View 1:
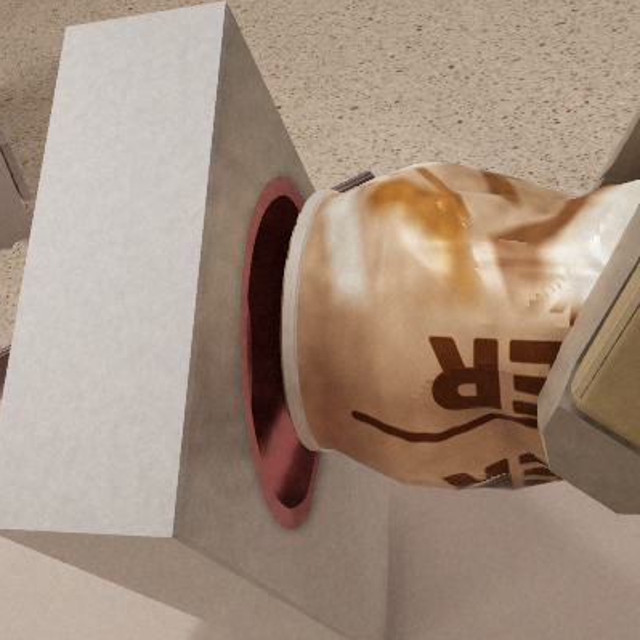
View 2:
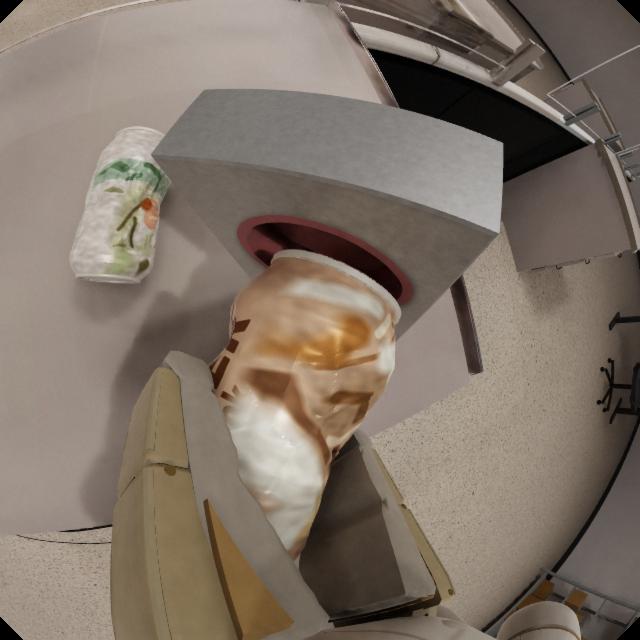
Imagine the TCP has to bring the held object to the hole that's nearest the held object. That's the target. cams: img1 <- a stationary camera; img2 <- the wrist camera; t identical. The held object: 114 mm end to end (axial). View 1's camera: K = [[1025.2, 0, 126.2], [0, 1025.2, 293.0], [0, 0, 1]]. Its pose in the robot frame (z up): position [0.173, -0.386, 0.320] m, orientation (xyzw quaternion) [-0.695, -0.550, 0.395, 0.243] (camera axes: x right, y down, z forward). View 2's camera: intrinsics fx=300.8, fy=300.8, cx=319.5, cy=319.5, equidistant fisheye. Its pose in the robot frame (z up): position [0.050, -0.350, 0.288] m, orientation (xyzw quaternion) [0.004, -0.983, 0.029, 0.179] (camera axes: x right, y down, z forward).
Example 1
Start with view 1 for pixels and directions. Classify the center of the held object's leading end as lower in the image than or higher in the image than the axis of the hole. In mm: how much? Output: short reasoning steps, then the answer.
Leading end at [319, 320], hole at [291, 349]
Gap along the axis ≈ 5.0 mm
Pushed straight in, it lands at [296, 320]
Its miss has a component of 28.8 px toward the top of the picture
Scale that way ≈ 4.74 px/mm
Offset = 28.8 / 4.74 = 6.1 mm
So: higher, 6.1 mm
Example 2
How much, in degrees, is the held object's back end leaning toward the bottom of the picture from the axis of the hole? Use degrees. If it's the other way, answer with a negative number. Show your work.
Leading end at [319, 320]
30 mm back along its center line: [467, 325]
If it were straight, that would be at [468, 314]
The difference has a component of 10.6 px toward the bottom of the picture
At about 5.02 px/mm, that's 10.6 / 5.02 = 2.1 mm
Its back end leans asin(2.1 / 30) = 4° that way, so its leading end points toward the top of the picture
So: 4
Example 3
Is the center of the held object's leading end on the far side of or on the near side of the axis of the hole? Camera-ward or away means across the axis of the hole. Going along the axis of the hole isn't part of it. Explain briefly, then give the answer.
View 1: leading end at [319, 320], hole at [291, 349]
View 2: leading end at [336, 288], hole at [322, 269]
Let g be the gap along the axis, d the offset away from view 1's camera, and s the offset downward in view 1
s ≈ -6.1 mm
In view 1 it looks 6.0 mm out along the axis: 0.97 g + 0.24 d = 6.0
In view 2 it looks 7.9 mm across the axis (right is positive): 0.56 d - 0.83 s = 7.9
Solving: g = 4.9 mm, d = 5.1 mm
So: far side
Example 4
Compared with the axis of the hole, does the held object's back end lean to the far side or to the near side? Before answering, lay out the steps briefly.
If it were straight, the held object would be seen about 77° from end-on
It's seen about 74° from end-on
Its back end leans 77 - 74 = 3° to the near side, so its leading end points to the far side
So: near side
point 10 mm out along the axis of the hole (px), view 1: [339, 348]
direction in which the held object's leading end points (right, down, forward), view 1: [-0.90, -0.02, 0.44]
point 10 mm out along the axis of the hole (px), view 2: [313, 292]
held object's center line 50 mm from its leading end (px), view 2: [279, 405]
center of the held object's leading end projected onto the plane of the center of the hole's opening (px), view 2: [340, 277]
